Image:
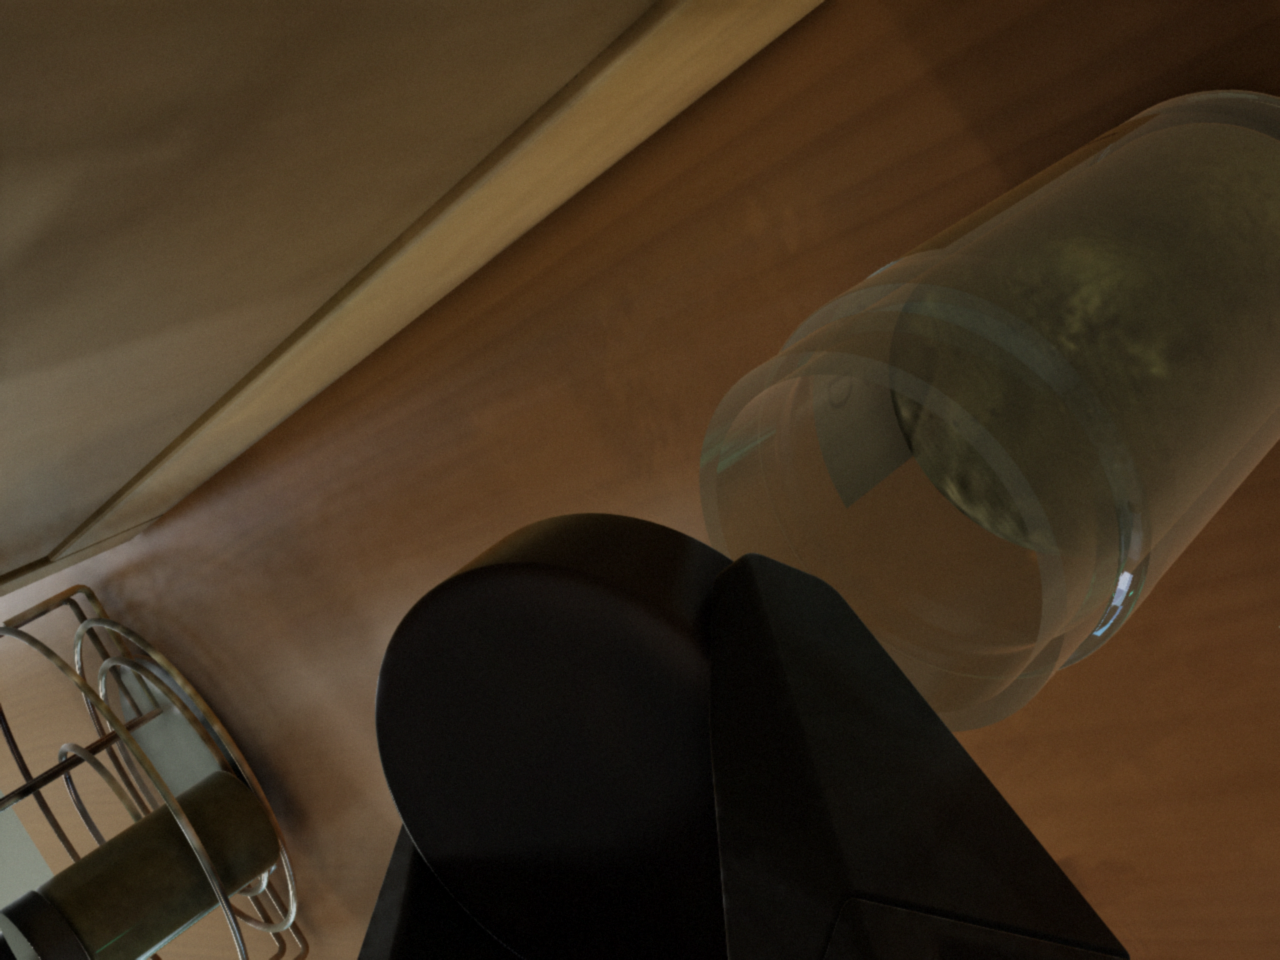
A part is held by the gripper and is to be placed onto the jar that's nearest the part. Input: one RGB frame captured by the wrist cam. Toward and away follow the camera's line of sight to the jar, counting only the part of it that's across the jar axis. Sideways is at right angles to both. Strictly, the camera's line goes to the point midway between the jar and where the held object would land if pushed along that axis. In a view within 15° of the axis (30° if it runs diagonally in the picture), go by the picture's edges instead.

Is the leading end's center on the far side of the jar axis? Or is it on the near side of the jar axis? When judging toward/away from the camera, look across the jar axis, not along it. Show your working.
Leading end at (638, 729), jar at (865, 550)
Gap along the axis ≈ 16.8 mm
Pushed straight on, it lands at (746, 639)
Its miss has a component of 147.8 px to the far side
Scale that way ≈ 6.92 px/mm
Offset = 147.8 / 6.92 = 21.4 mm
So: far side
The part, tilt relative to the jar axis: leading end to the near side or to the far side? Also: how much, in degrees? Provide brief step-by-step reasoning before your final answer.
If it were straight, the part would be seen about 58° from end-on
It's seen about 43° from end-on
Its back end leans 58 - 43 = 15° to the near side, so its leading end points to the far side
So: 15° to the far side
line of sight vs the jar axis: 45°
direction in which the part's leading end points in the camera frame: [0.46, -0.35, 0.82]
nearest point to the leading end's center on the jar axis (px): (751, 645)
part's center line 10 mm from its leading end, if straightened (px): (564, 791)
